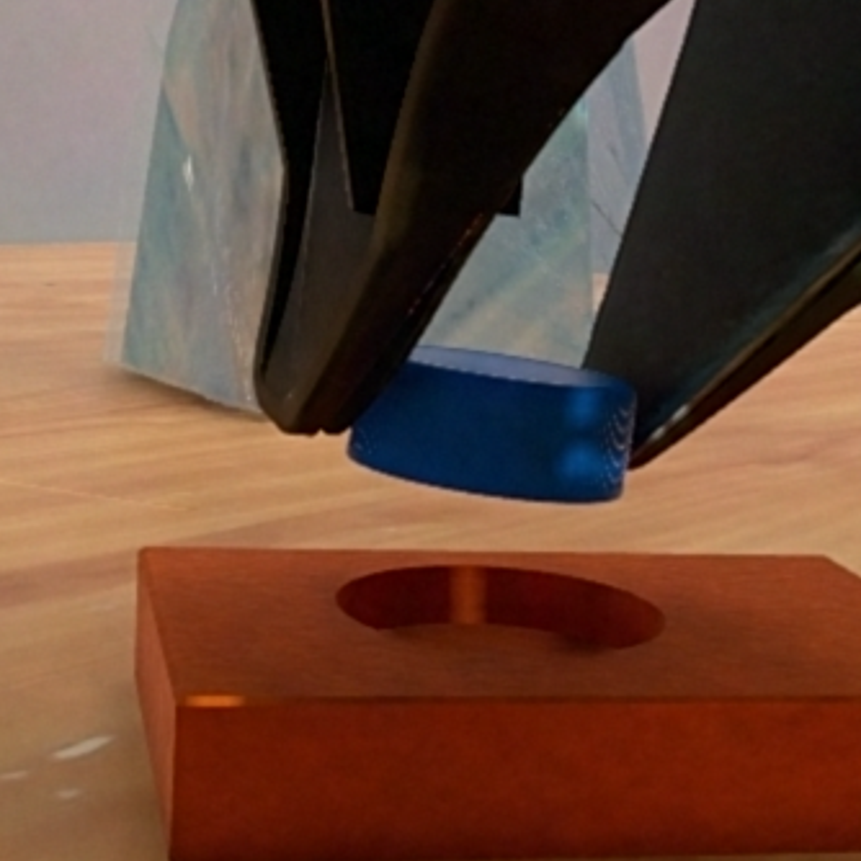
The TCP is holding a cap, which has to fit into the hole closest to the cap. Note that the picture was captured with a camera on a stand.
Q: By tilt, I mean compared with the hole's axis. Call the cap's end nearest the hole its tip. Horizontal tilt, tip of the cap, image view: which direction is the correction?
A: Right
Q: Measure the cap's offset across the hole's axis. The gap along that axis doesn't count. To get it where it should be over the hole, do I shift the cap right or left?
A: right
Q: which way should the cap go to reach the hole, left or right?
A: right
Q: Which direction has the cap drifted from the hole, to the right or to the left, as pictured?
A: It has drifted to the left.
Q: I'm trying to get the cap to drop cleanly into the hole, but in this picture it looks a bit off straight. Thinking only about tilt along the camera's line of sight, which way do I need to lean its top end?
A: Toward the camera
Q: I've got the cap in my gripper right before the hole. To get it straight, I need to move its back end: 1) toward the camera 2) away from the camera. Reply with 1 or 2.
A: 1
